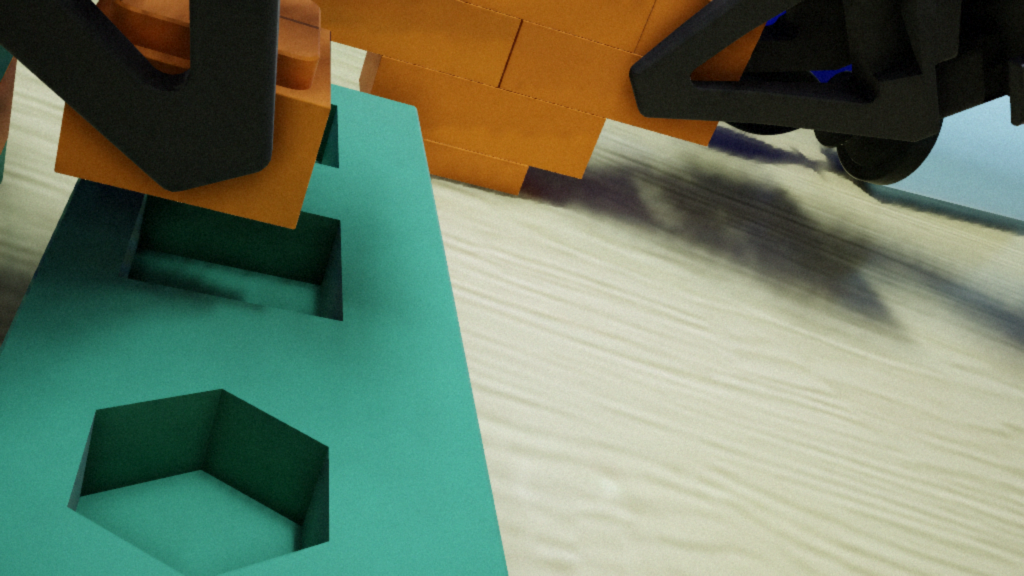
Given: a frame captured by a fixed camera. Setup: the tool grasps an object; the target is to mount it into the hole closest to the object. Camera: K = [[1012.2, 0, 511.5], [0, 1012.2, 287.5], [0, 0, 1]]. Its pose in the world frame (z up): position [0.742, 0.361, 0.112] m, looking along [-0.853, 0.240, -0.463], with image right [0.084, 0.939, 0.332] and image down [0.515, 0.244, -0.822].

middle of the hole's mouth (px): [241, 245]
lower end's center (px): [191, 152]
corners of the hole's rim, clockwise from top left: [150, 176], [340, 220], [343, 321], [117, 276]
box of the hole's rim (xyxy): [117, 176, 343, 321]
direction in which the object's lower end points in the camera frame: [-0.35, 0.81, 0.46]
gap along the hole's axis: 15.8 mm
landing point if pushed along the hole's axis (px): [173, 242]

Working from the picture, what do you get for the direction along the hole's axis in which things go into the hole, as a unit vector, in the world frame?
[0.00, 0.00, -1.00]

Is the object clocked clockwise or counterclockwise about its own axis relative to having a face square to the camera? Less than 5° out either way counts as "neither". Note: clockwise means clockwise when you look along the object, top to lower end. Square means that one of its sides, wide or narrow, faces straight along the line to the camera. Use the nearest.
neither

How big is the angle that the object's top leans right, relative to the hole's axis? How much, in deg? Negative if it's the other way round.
1

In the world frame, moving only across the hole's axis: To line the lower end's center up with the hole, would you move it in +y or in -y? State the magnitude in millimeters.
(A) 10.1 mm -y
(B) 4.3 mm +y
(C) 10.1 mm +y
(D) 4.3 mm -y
C

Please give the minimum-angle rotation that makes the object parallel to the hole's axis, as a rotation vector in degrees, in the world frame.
[1, 0, 0]

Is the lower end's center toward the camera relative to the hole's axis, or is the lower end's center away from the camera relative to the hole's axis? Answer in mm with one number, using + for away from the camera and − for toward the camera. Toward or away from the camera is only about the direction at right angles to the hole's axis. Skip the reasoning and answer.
-3.8

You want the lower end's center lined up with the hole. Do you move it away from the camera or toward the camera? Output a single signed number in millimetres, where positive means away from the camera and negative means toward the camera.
3.8
